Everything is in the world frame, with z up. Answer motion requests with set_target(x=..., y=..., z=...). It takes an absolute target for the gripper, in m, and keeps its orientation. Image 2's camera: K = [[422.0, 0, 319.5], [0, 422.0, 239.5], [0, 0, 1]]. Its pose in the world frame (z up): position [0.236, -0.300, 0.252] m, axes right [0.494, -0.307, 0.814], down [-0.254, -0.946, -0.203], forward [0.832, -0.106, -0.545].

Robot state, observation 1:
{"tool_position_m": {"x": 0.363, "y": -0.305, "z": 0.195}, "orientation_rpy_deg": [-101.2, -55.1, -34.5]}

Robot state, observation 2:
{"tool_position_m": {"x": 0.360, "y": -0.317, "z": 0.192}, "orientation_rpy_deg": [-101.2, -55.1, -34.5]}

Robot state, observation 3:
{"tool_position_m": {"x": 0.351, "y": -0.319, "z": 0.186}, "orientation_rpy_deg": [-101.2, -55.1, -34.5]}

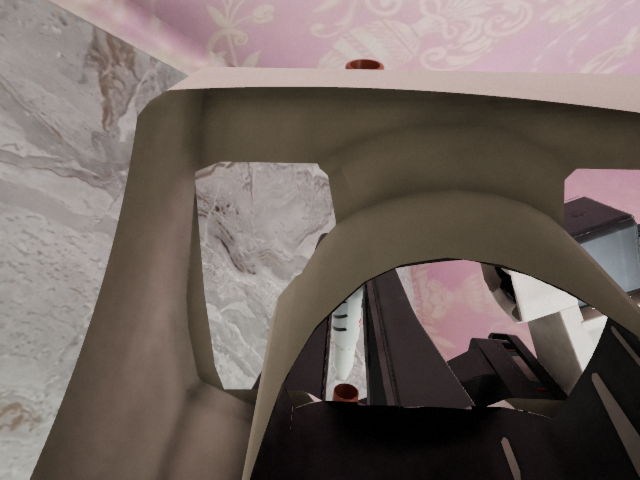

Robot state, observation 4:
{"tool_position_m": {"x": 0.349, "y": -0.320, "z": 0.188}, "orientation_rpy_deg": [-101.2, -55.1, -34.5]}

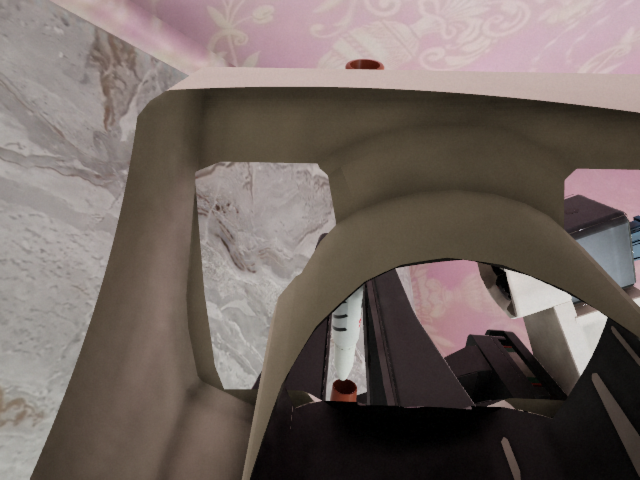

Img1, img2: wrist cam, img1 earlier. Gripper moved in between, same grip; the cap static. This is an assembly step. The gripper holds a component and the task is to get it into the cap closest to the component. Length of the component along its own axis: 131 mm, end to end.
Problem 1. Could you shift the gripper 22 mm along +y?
set_target(x=0.349, y=-0.298, z=0.188)

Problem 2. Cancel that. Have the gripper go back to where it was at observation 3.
set_target(x=0.351, y=-0.319, z=0.186)

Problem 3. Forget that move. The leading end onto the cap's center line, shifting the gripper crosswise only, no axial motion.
set_target(x=0.352, y=-0.320, z=0.188)
